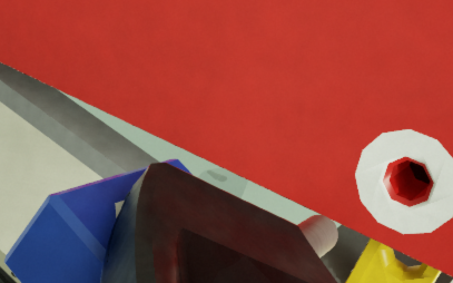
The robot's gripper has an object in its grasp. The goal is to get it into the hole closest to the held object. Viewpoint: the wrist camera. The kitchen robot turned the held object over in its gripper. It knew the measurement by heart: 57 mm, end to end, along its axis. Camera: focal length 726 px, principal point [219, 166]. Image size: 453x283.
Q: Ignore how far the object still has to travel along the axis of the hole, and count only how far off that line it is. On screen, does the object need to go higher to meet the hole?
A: Yes
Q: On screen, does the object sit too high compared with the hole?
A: No
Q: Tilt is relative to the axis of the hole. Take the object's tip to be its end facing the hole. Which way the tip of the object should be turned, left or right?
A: It should be turned to the right.
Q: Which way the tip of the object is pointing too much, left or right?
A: It points too much to the left.
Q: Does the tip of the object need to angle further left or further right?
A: Further right
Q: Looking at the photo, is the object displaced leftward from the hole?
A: Yes
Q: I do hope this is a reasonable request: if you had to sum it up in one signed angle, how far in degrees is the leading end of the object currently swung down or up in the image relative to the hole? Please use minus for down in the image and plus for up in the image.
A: -6.3°
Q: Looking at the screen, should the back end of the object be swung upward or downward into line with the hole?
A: downward
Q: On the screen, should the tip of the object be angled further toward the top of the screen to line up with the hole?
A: Yes
